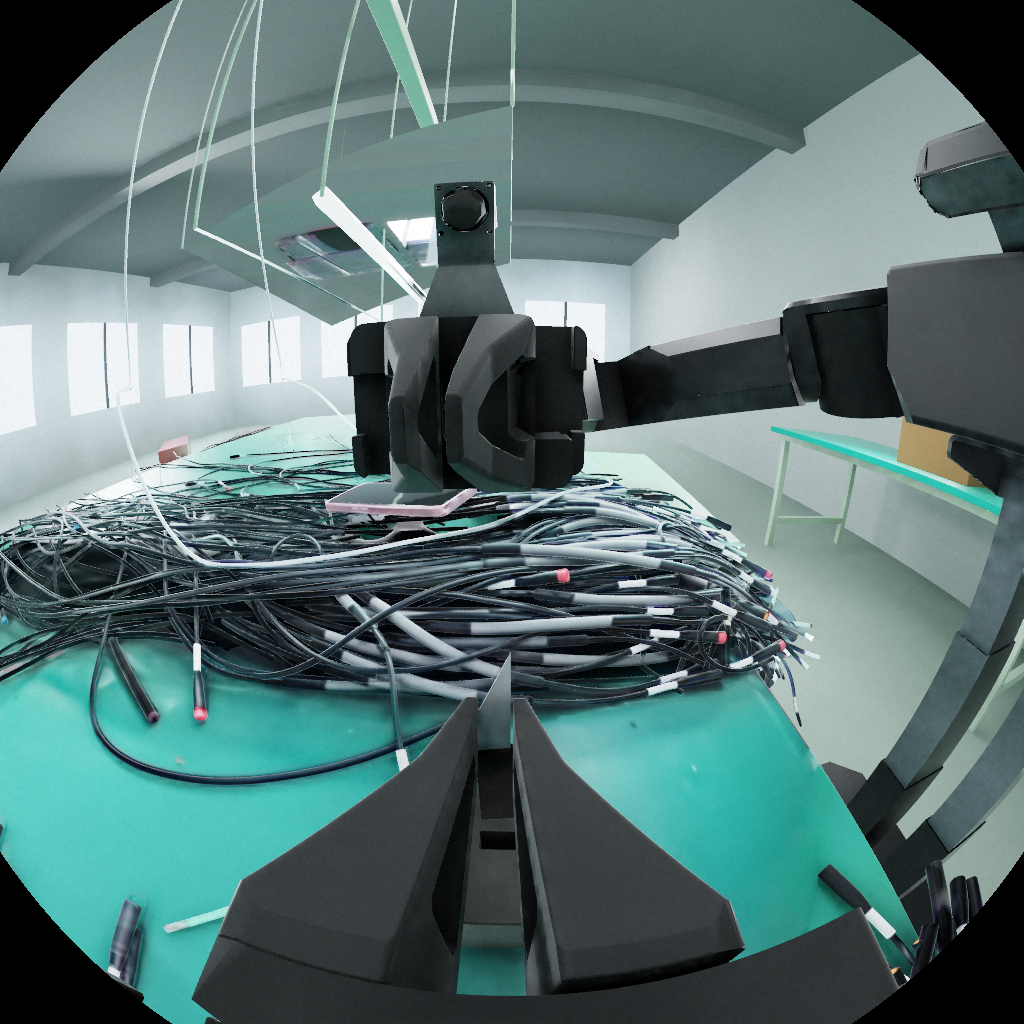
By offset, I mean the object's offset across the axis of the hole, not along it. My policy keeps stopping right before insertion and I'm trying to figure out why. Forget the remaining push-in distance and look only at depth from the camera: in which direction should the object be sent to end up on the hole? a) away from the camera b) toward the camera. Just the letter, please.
a
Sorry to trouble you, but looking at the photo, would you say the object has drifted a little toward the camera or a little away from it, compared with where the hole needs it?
toward
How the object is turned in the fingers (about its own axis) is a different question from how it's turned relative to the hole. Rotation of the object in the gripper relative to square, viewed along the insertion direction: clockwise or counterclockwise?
Counterclockwise
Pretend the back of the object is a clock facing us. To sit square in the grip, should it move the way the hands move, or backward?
It should move the way the hands move, 6°.
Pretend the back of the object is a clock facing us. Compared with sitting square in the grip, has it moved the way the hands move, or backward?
It has moved backward, 6°.
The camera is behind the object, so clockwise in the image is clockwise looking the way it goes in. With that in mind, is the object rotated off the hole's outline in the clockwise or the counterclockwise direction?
It's rotated off in the counterclockwise direction.
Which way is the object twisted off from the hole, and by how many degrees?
Counterclockwise, 6°
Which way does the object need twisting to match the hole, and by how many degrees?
Clockwise, 6°
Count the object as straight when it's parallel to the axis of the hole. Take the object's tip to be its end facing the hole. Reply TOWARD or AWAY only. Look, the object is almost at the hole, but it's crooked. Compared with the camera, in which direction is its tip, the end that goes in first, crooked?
TOWARD
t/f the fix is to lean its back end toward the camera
true
